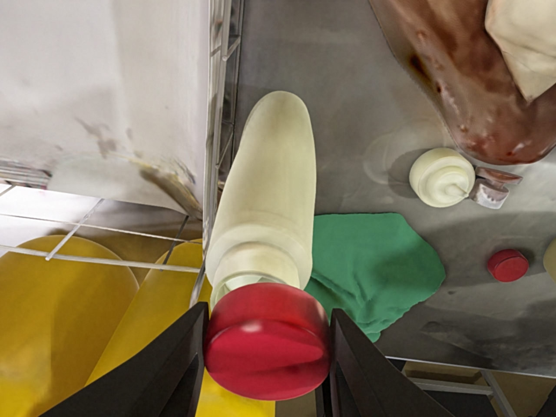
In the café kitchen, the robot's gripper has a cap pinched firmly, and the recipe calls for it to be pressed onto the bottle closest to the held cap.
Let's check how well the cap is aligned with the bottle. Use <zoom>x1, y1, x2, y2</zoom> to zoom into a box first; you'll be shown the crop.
<zoom>130, 160, 380, 410</zoom>
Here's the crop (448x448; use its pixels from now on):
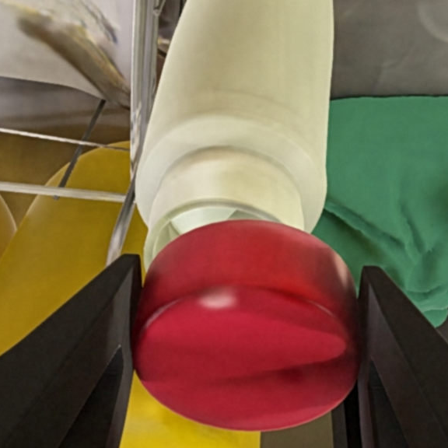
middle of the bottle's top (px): [221, 262]
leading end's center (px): [249, 299]
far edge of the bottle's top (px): [217, 318]
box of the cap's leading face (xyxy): [143, 218, 355, 367]
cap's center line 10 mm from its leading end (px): [246, 346]
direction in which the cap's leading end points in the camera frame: [0.03, -0.50, 0.87]
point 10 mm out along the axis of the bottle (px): [217, 300]
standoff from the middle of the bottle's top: 14.7 mm
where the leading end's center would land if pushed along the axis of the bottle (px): [253, 241]
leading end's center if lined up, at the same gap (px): [215, 320]
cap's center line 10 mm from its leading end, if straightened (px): [246, 346]
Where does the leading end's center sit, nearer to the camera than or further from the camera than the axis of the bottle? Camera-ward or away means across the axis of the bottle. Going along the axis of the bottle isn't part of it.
nearer
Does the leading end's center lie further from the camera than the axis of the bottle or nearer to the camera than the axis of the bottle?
nearer
